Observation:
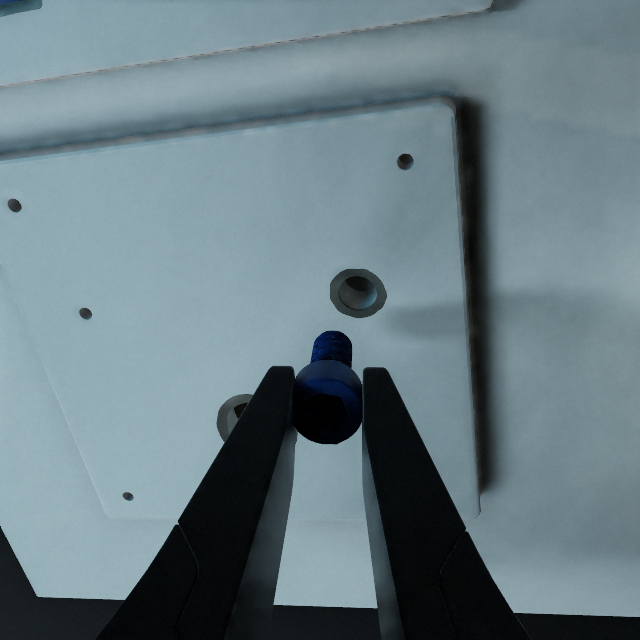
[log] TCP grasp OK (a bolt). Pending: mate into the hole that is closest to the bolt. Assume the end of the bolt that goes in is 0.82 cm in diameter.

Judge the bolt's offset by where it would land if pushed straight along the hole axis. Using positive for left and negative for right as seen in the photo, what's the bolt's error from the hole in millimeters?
+2 mm

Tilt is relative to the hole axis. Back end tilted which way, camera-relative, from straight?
Toward the camera.

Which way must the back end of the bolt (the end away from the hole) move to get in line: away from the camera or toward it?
Away from the camera

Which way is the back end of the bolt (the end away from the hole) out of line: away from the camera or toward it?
Toward it

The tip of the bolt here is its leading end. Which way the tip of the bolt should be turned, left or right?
It should be turned to the right.

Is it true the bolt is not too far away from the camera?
No
